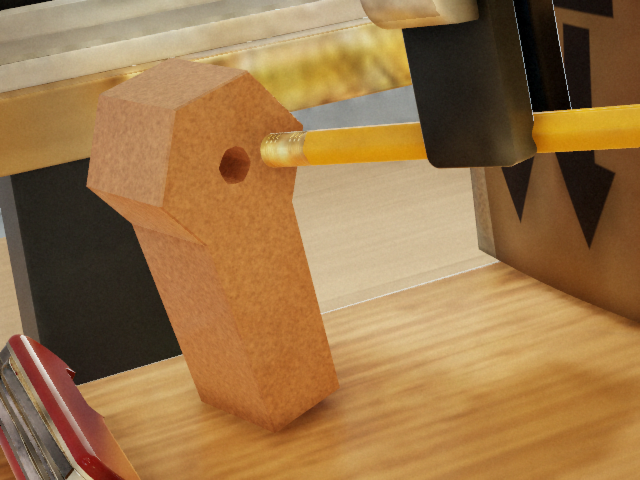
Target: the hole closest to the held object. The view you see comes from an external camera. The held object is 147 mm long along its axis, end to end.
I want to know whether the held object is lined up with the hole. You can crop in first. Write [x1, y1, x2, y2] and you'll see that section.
[180, 20, 420, 260]
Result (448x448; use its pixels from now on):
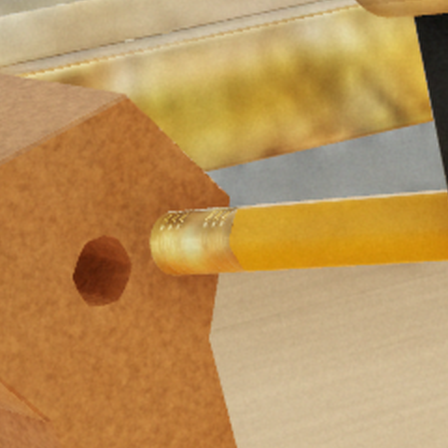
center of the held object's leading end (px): (173, 242)
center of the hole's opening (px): (102, 271)
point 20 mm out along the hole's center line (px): (209, 296)
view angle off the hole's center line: 38°
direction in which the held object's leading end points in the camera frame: [-0.69, 0.00, 0.73]
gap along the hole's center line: 13 mm
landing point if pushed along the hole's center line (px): (104, 226)
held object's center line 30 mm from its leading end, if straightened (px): (348, 280)
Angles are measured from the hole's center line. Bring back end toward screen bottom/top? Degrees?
Toward screen bottom, 11°
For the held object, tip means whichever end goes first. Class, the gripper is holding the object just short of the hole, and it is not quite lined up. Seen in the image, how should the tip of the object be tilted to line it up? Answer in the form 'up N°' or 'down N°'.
up 11°
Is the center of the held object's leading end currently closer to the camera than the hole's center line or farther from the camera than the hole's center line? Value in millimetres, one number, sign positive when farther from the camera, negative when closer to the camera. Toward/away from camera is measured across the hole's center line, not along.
-1
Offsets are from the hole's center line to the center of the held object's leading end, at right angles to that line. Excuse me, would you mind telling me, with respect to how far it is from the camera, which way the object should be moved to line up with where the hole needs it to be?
Farther from the camera
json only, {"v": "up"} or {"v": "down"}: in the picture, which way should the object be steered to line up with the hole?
{"v": "down"}
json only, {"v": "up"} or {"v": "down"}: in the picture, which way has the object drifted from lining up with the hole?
{"v": "up"}
